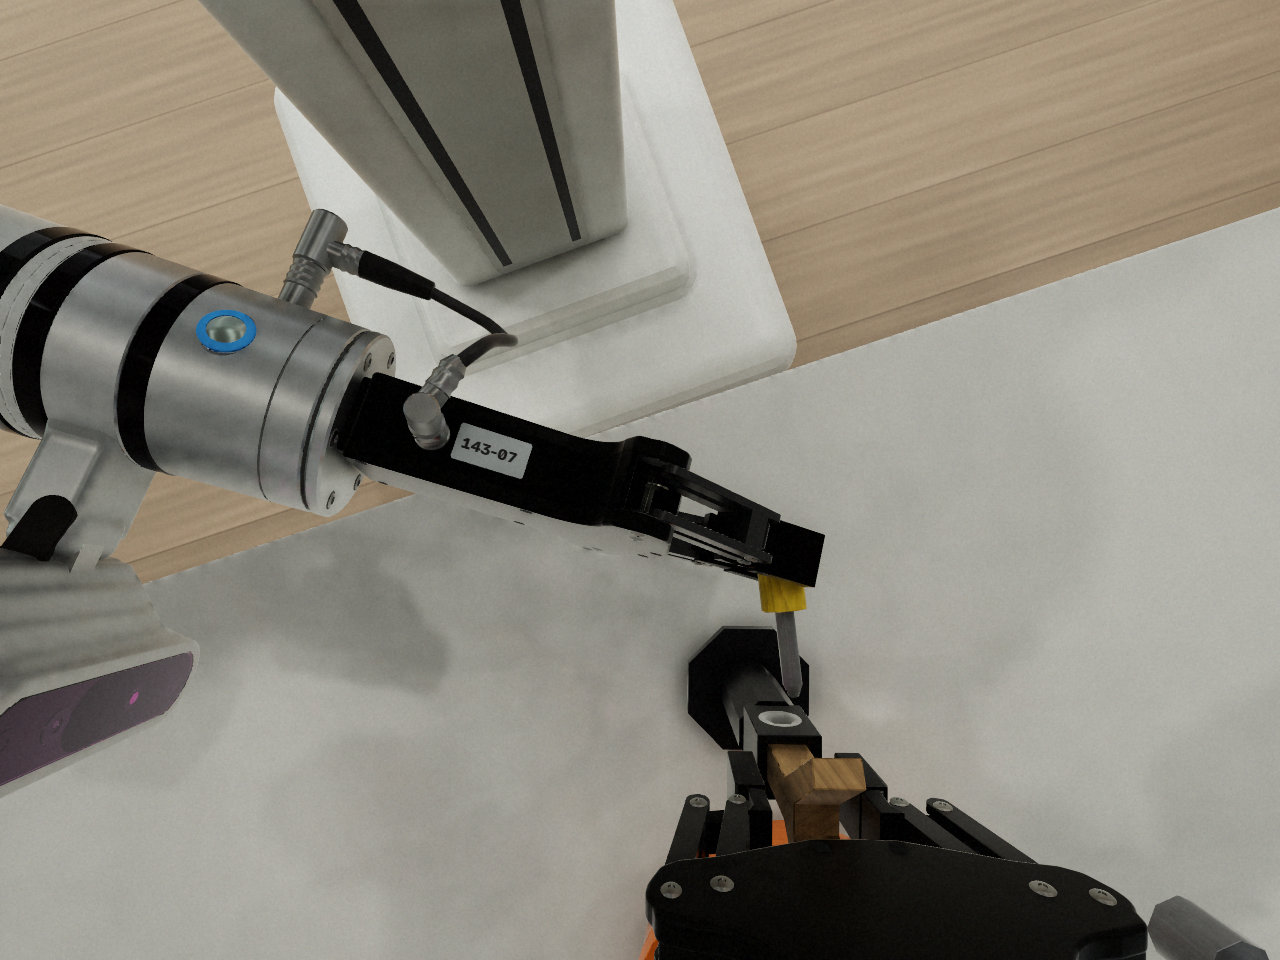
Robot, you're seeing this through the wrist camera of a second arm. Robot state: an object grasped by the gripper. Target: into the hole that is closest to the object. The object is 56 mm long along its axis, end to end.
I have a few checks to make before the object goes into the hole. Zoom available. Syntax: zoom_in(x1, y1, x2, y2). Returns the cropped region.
zoom_in(710, 610, 890, 790)
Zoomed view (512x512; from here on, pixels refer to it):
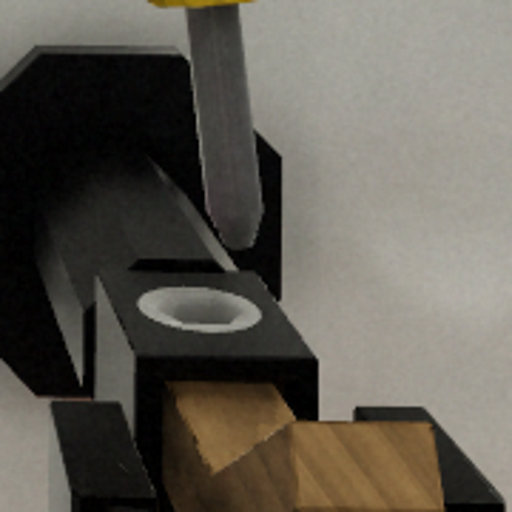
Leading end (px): [239, 247]
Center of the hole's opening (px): [199, 308]
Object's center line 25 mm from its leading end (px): [213, 28]
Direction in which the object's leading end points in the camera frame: [0.09, 0.99, -0.14]
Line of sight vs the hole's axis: 70°
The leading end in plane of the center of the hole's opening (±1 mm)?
No
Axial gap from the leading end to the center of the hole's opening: 7.6 mm
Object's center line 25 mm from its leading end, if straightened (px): [241, 31]
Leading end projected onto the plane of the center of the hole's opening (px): [238, 313]
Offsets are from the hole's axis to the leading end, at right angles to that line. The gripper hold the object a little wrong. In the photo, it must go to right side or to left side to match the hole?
Left side
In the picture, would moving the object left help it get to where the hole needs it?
Yes
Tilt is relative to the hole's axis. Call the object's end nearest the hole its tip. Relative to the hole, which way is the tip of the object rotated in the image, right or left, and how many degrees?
Right, 7 degrees
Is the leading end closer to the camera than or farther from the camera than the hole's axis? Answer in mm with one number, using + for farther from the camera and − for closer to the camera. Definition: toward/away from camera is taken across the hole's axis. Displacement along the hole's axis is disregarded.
-0.2
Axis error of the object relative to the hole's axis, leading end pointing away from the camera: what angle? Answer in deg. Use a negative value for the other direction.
-5
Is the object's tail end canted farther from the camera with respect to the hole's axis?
Yes
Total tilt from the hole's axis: 9°
